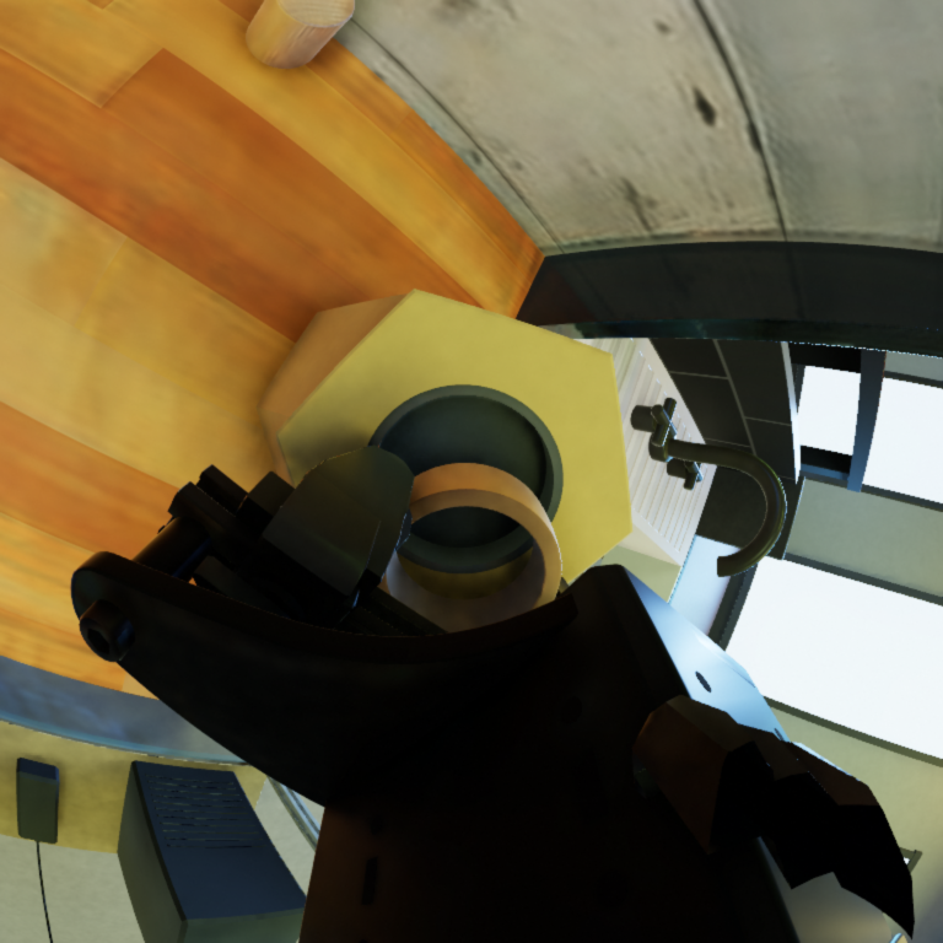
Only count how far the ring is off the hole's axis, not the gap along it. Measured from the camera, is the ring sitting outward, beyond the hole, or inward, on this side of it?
Outward
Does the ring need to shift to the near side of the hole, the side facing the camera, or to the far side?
near
